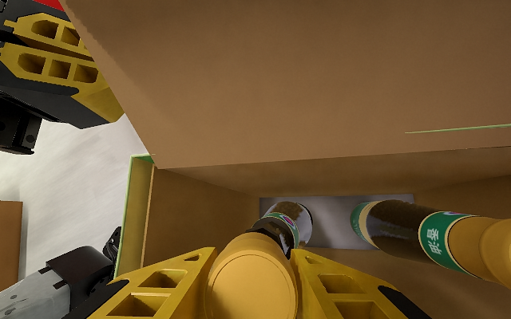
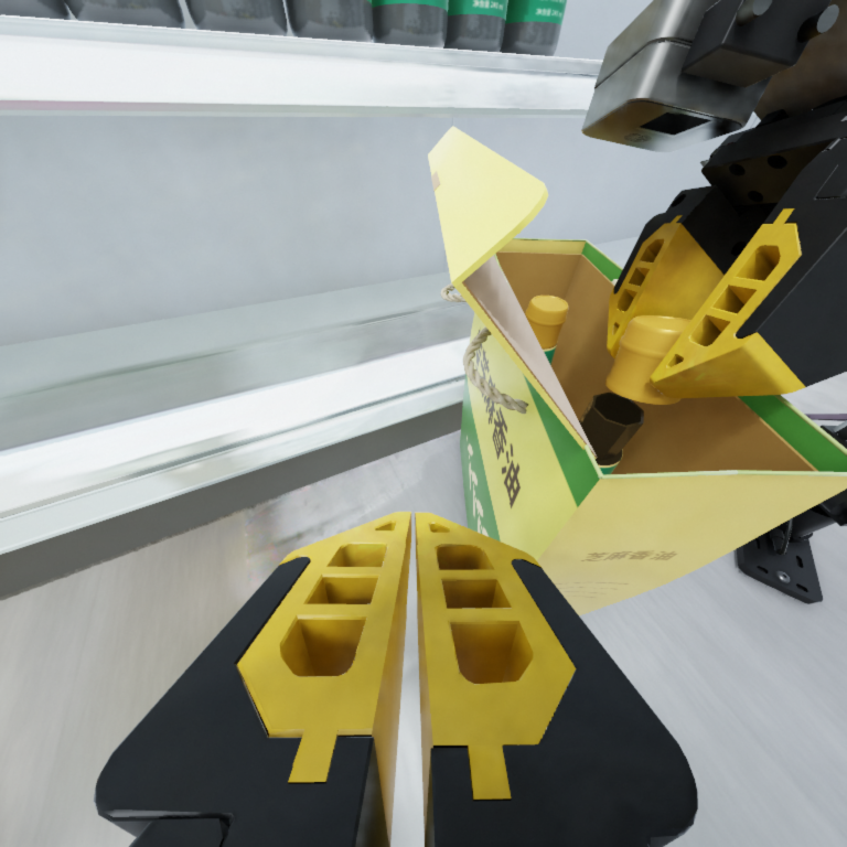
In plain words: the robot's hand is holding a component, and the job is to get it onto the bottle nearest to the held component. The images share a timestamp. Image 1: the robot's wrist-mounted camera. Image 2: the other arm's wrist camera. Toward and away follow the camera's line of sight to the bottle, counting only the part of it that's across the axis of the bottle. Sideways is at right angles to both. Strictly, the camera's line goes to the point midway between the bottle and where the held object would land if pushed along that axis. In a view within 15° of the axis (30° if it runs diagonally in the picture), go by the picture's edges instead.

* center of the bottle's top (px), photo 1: (260,250)
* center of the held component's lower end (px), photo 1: (253,267)
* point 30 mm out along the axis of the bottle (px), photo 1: (244,265)
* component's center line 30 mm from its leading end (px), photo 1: (250,293)
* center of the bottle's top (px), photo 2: (618,408)
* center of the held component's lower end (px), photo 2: (641,389)
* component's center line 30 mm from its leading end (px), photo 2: (666,331)
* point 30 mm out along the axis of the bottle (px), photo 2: (648,364)
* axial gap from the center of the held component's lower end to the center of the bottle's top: 15 mm
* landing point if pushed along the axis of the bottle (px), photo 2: (626,409)
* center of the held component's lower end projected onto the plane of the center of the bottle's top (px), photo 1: (260,260)
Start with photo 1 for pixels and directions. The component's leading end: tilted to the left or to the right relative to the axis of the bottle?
left
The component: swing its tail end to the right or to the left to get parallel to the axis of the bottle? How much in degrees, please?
left, 14.3°
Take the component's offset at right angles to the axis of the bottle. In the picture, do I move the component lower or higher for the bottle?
Move it higher in the picture.
